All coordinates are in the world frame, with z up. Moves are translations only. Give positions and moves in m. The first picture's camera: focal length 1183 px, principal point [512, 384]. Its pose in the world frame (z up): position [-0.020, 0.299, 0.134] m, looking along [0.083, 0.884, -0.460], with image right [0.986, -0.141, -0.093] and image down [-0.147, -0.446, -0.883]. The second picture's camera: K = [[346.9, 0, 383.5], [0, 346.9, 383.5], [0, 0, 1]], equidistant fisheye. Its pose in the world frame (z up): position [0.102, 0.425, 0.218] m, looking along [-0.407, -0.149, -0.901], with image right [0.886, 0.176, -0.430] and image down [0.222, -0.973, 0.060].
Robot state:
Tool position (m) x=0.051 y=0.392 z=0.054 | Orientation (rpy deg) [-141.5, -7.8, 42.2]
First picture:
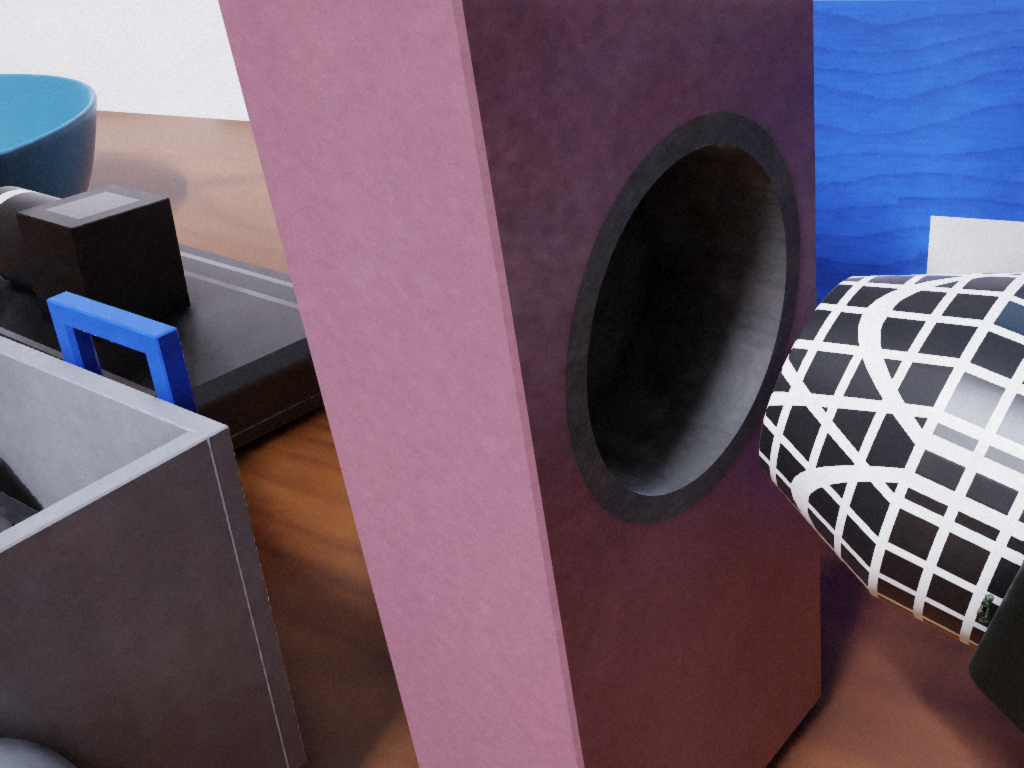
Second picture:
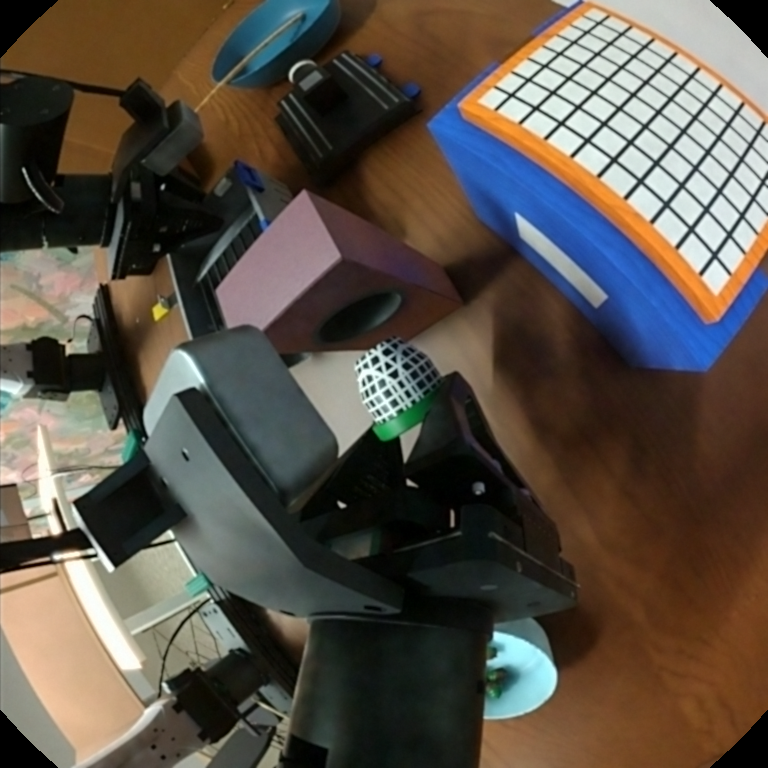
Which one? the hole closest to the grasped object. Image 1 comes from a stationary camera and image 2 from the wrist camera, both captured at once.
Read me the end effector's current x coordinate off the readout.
0.051 m
